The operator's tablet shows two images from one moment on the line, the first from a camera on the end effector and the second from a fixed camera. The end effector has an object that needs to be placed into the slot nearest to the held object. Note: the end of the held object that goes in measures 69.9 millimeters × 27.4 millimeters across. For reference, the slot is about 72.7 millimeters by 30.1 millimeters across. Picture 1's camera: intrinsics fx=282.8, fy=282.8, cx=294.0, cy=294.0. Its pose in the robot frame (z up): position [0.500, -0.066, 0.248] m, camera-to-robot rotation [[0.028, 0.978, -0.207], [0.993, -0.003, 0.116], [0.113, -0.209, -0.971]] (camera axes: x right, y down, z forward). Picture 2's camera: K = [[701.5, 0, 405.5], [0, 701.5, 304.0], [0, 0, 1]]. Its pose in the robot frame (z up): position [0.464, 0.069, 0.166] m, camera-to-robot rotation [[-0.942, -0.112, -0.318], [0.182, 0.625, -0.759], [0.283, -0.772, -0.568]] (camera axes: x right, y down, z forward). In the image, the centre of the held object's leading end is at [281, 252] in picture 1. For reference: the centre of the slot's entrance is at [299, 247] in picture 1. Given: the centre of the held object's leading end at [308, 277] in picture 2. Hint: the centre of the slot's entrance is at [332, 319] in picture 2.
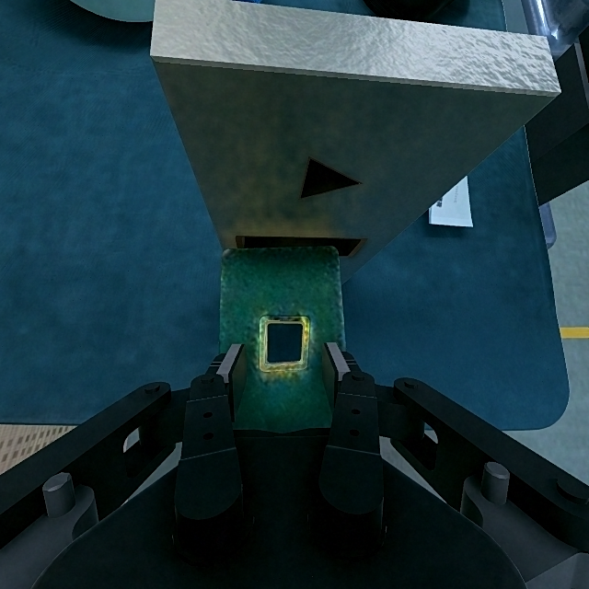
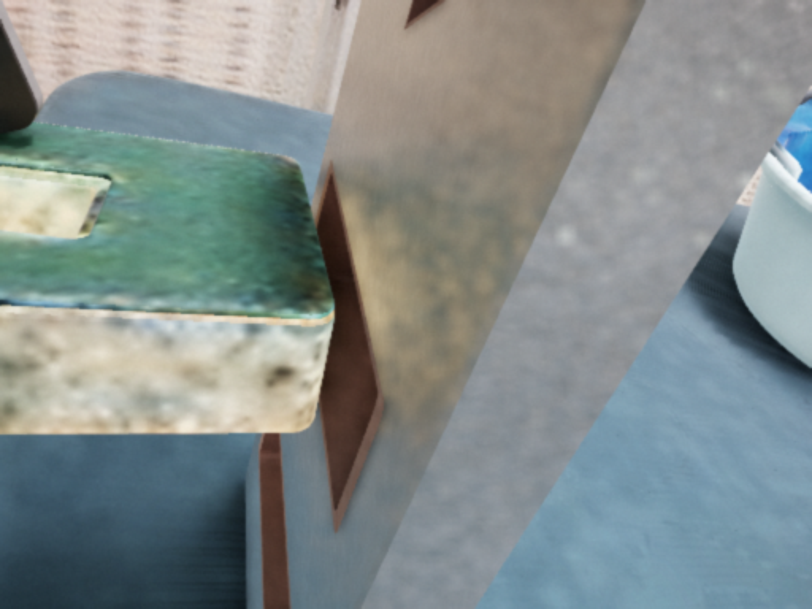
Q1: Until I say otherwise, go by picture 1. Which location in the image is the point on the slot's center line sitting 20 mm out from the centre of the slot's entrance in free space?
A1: [300, 277]
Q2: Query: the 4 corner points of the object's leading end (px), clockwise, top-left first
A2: [223, 247], [336, 244], [329, 257], [232, 260]
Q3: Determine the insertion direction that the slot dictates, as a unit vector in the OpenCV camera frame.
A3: [-0.03, -0.98, 0.21]
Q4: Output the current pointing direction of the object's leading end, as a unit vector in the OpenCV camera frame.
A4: [-0.03, -0.99, 0.16]
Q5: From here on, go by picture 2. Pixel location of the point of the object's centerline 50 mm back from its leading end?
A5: [54, 258]
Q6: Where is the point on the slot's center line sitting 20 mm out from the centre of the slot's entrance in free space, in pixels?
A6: [233, 308]
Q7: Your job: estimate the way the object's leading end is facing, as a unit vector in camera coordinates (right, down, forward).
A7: [0.95, 0.07, 0.30]
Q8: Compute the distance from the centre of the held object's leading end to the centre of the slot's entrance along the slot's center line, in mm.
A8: 4.2 mm
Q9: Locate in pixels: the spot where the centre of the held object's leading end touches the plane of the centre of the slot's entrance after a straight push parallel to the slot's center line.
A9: [327, 280]
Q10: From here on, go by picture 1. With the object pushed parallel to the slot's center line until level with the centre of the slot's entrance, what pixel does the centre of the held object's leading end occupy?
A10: [280, 246]
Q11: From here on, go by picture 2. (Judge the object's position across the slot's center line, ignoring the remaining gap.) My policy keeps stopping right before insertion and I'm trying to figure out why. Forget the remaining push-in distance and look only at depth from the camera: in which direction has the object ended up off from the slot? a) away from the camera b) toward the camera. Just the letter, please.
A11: a
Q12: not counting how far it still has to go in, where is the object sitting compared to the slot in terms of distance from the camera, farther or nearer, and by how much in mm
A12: farther, 9.3 mm
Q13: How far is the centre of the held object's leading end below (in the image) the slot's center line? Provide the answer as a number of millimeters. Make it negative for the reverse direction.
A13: -8.1
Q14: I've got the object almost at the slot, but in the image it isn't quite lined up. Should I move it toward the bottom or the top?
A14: bottom
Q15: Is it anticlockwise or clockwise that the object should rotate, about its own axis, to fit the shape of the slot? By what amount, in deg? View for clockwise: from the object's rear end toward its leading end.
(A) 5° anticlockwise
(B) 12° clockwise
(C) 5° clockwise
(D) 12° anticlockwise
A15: C
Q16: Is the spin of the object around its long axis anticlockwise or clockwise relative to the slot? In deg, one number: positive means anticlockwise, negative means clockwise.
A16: 5
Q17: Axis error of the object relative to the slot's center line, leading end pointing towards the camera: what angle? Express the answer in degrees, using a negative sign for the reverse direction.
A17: 1
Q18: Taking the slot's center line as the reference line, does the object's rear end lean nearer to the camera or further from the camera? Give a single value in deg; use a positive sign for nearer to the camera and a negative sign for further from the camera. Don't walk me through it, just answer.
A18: -1
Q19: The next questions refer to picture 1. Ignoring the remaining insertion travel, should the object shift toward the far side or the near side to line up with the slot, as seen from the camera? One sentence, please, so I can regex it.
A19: It should shift toward the far side.
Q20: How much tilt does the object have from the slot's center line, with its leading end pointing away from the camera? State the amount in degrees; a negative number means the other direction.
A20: -3
